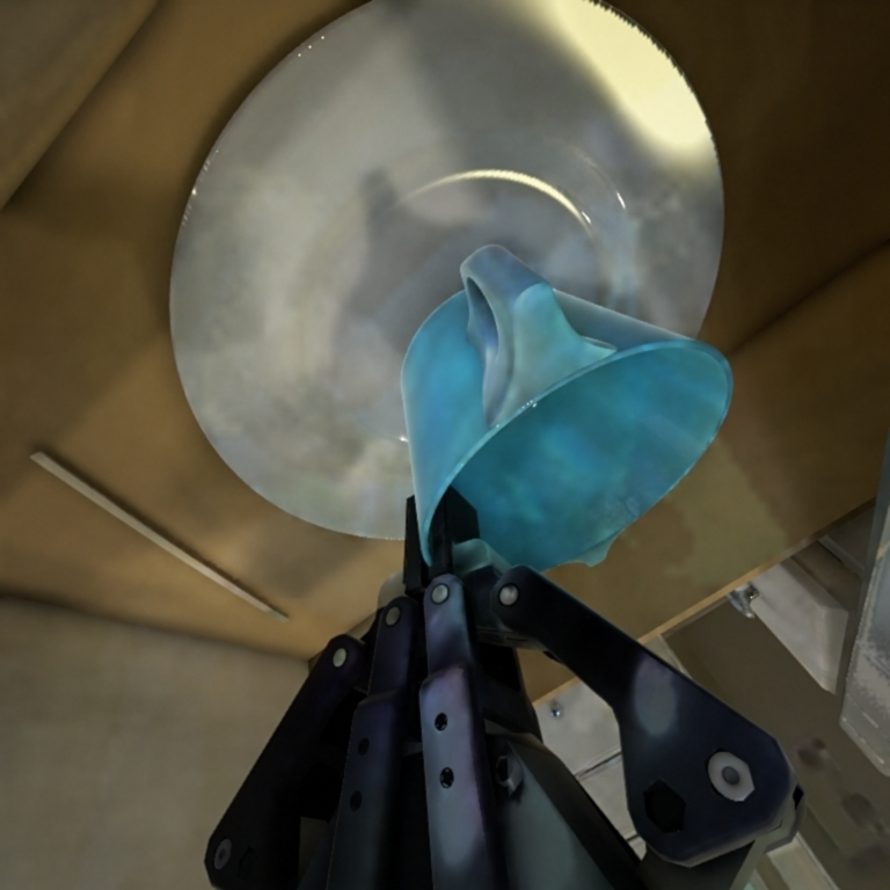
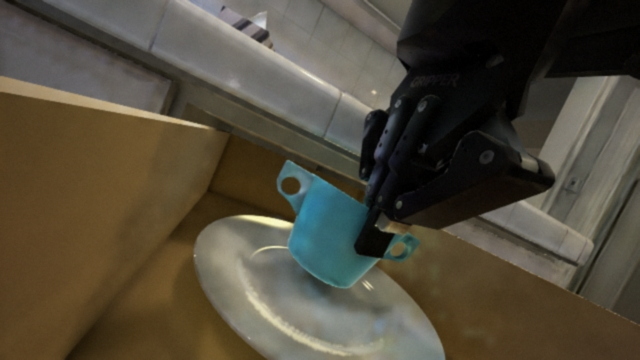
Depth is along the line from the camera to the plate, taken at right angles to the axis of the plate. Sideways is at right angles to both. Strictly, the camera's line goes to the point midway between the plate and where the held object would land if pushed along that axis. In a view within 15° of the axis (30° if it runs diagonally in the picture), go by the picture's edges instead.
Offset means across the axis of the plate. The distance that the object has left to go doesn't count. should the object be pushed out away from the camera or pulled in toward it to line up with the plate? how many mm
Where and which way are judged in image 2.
pushed out away from the camera, 2.9 mm
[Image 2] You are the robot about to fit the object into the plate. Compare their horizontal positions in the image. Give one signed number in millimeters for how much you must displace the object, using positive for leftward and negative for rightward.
-9.4 mm
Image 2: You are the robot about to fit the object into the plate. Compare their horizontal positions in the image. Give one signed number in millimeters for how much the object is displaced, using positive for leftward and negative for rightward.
+9.4 mm
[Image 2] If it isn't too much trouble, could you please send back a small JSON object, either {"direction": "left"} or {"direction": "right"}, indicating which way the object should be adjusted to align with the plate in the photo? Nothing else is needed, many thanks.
{"direction": "right"}
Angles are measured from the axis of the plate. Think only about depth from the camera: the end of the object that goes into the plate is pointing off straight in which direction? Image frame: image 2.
Toward the camera
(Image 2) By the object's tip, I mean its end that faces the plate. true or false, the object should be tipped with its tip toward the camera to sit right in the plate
false
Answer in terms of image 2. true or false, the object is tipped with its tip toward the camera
true
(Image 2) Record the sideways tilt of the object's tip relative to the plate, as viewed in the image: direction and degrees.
Left, 7°
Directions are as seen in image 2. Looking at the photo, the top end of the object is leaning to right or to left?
right
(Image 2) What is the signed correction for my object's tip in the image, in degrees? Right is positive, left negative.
7°
